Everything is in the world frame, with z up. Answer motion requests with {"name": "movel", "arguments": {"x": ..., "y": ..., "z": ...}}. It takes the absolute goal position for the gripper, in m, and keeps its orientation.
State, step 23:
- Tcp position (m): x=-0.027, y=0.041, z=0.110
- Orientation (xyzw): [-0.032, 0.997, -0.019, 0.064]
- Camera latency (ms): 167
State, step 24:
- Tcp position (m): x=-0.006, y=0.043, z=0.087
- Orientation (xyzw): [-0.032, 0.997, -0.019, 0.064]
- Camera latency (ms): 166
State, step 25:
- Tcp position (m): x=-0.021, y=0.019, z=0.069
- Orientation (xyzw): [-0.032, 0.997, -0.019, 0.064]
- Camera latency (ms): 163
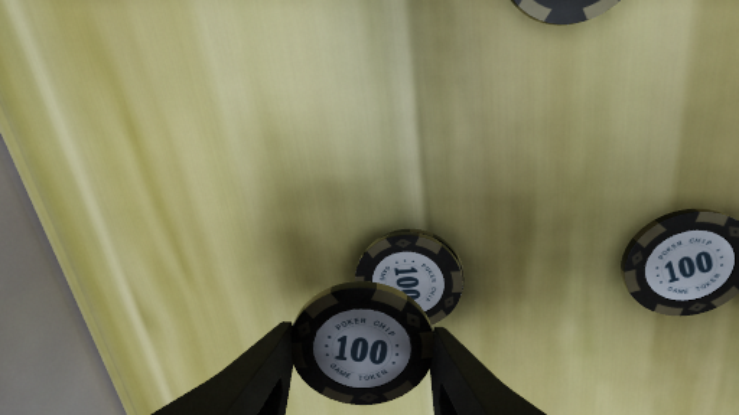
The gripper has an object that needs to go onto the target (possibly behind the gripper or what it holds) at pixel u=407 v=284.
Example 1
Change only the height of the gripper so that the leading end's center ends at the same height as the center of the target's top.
{"name": "movel", "arguments": {"x": -0.021, "y": 0.019, "z": 0.030}}
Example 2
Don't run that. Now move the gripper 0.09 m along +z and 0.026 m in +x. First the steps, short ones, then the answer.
Now at x=-0.021, y=0.019, z=0.069
Move by x=0.026, y=0.000, z=0.090
x: -0.021 + 0.026 = 0.005
y: 0.019 + 0.000 = 0.019
z: 0.069 + 0.090 = 0.159
So: {"name": "movel", "arguments": {"x": 0.005, "y": 0.019, "z": 0.159}}
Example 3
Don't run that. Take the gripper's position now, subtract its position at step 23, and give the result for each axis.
x=0.006, y=-0.022, z=-0.041
